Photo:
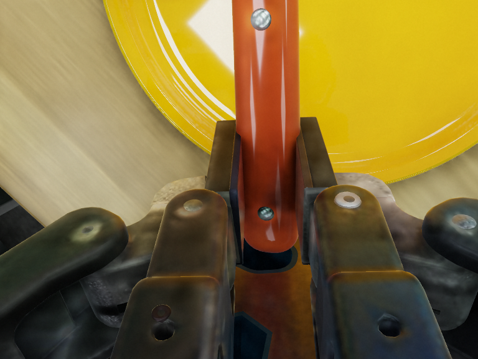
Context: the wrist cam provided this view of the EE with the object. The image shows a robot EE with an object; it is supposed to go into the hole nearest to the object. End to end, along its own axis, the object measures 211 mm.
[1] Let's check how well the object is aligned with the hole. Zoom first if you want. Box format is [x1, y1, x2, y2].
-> [140, 50, 410, 320]
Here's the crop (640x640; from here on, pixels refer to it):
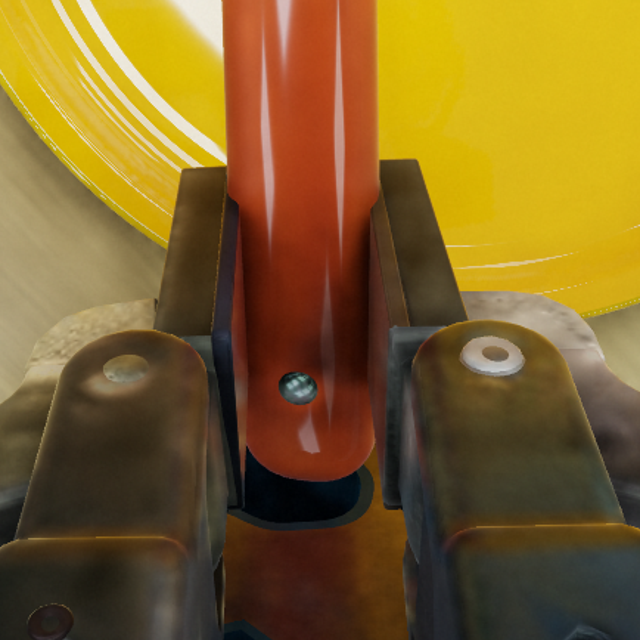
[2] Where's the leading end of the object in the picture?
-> (310, 470)
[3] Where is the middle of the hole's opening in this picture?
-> (284, 479)
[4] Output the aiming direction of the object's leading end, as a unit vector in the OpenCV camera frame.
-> [0.06, 0.88, 0.47]
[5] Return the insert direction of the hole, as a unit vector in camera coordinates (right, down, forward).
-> [-0.01, 0.88, 0.48]
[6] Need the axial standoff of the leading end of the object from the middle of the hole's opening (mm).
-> 1.7 mm
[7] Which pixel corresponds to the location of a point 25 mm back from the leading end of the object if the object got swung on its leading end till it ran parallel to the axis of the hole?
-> (321, 301)
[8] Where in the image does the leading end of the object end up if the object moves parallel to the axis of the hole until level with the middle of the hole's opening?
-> (310, 480)
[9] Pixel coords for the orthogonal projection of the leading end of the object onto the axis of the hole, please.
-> (284, 469)
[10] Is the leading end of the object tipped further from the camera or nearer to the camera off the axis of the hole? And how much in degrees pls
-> 0°
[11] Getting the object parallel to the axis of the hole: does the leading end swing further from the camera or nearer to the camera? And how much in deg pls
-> 0°
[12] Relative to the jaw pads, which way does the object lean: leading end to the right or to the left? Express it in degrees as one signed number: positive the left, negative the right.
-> -1
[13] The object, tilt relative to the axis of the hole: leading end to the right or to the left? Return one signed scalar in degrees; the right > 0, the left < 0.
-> +4
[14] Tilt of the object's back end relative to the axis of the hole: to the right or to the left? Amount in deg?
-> left, 4°
